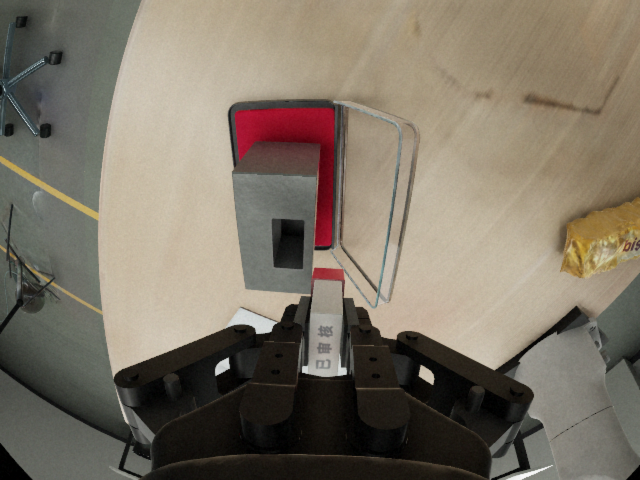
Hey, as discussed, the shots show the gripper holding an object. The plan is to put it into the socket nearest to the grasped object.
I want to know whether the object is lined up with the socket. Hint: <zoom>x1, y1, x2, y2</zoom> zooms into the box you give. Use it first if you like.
<zoom>190, 210, 450, 470</zoom>
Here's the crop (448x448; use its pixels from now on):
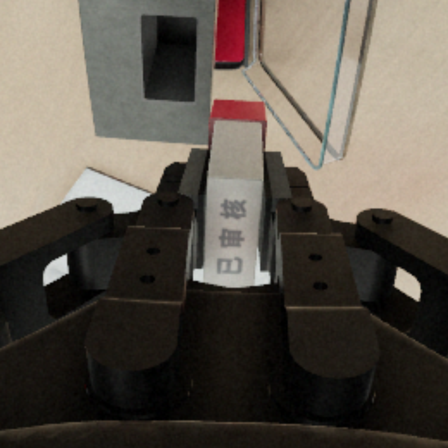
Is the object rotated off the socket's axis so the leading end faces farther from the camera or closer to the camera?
farther
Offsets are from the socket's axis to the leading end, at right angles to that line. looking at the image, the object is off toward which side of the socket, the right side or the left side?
the right side
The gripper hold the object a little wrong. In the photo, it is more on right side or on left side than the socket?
Right side
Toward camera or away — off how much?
23.3 mm away from the camera.
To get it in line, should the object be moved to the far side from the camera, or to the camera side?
To the camera side, 23.3 mm.
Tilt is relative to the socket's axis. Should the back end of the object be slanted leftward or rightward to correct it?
It should be slanted rightward.
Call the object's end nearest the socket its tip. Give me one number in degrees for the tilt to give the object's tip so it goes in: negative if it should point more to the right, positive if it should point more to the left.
+3°
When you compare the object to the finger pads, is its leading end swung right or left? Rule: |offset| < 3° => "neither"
neither
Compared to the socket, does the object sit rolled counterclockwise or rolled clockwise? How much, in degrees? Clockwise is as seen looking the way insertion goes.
counterclockwise, 1°
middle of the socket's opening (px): [168, 60]
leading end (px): [236, 148]
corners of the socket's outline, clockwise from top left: [140, 14], [197, 17], [194, 102], [144, 98]
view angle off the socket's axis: 37°
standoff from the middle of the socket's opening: 18.0 mm
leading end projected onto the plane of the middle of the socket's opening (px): [237, 115]
